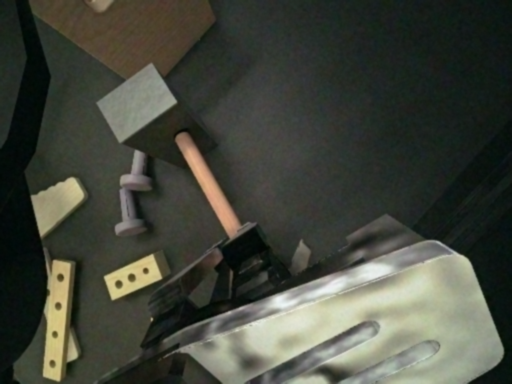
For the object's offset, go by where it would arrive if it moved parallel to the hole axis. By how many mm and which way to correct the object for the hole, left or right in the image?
1.5 mm right
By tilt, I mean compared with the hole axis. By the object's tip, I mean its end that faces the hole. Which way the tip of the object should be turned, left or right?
It should be turned to the left.
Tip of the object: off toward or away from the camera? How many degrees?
Away, 3°
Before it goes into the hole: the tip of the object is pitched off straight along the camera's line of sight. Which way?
Away from the lens
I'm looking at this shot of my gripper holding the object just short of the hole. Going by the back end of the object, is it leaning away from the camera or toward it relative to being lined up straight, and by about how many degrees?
Toward the camera, 3°
